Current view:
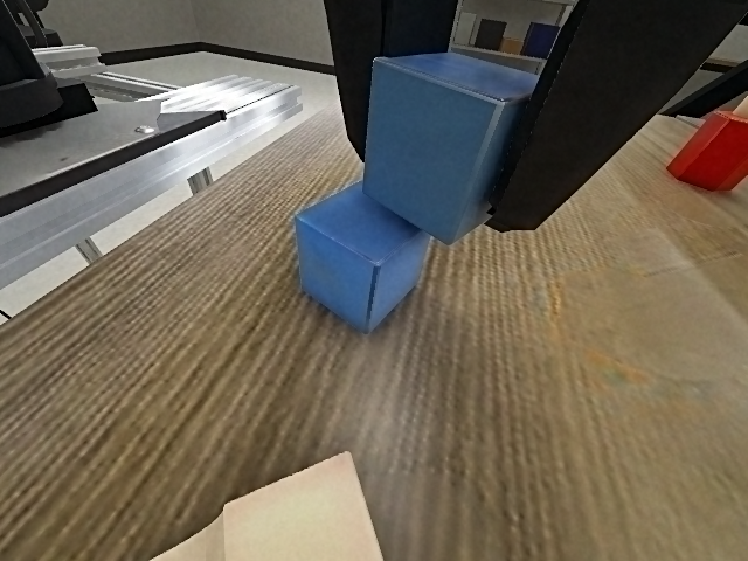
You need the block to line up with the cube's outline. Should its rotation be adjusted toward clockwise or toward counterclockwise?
It should be adjusted toward counterclockwise.
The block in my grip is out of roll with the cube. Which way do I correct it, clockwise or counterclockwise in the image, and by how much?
Counterclockwise, by 7°.
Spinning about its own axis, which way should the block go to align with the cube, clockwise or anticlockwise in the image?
It should go anticlockwise.
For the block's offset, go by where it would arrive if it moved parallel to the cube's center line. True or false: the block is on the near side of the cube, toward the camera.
False
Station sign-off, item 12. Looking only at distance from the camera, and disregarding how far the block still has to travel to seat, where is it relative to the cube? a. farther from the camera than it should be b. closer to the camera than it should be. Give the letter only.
a
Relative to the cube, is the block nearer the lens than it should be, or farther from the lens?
Farther
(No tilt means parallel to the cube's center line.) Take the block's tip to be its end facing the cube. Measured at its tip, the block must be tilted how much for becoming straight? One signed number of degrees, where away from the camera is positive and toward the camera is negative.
-2°
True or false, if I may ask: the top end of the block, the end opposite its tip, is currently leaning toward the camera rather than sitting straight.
True
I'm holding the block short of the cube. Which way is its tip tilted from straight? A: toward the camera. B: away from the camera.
B
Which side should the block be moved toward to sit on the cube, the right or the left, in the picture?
left
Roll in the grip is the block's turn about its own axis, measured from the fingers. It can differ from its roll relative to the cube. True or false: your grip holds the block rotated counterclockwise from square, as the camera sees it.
False
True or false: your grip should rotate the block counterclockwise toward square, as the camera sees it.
True
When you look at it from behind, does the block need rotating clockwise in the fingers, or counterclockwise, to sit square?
counterclockwise
